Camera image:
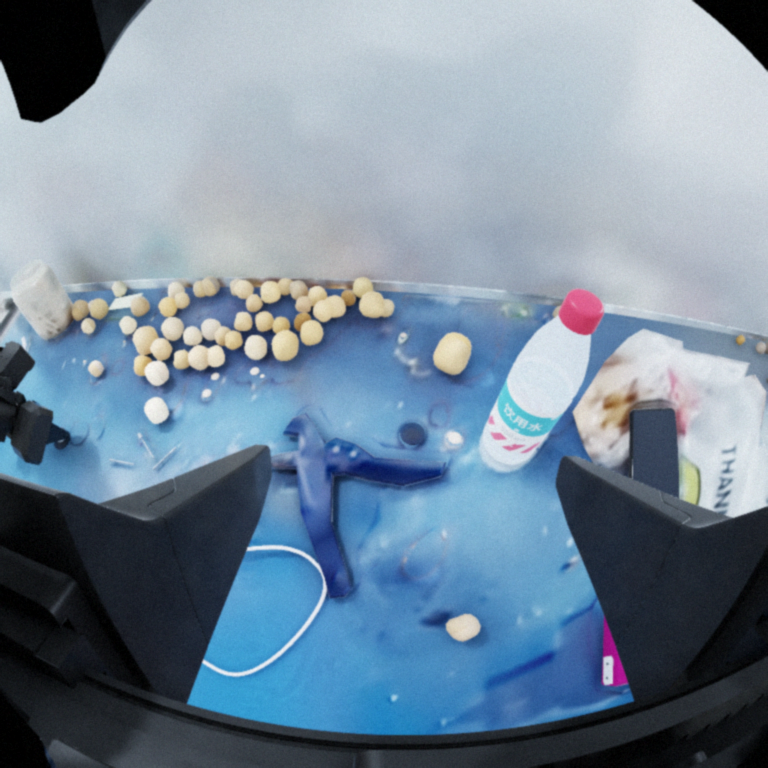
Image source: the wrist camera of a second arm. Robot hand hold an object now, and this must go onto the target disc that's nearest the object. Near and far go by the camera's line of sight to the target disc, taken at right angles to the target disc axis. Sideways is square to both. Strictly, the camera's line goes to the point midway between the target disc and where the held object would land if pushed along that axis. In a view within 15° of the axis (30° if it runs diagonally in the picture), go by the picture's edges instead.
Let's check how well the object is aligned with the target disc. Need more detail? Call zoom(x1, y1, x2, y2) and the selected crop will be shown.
zoom(10, 390, 110, 490)
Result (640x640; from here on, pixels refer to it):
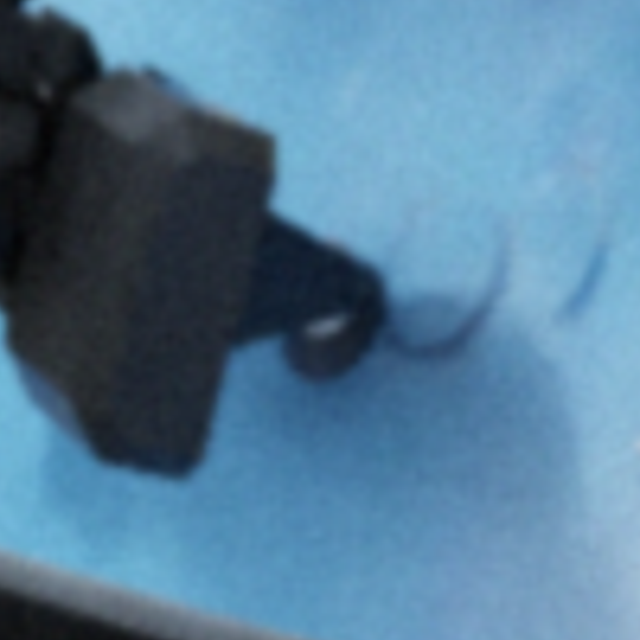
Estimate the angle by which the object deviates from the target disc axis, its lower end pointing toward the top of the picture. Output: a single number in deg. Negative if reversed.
+5
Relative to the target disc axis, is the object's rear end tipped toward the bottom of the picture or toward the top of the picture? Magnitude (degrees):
down, 5°
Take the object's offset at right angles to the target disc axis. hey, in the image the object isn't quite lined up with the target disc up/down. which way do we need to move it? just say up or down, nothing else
down
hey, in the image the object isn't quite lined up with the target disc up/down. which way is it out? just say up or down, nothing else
up
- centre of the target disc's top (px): [331, 316]
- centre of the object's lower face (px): [334, 292]
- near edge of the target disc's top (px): [364, 346]
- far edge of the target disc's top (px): [298, 287]
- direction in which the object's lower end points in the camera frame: [0.12, 0.56, 0.82]
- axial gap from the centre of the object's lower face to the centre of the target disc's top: 4 mm
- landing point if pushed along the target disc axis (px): [345, 302]
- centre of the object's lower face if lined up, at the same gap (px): [319, 306]
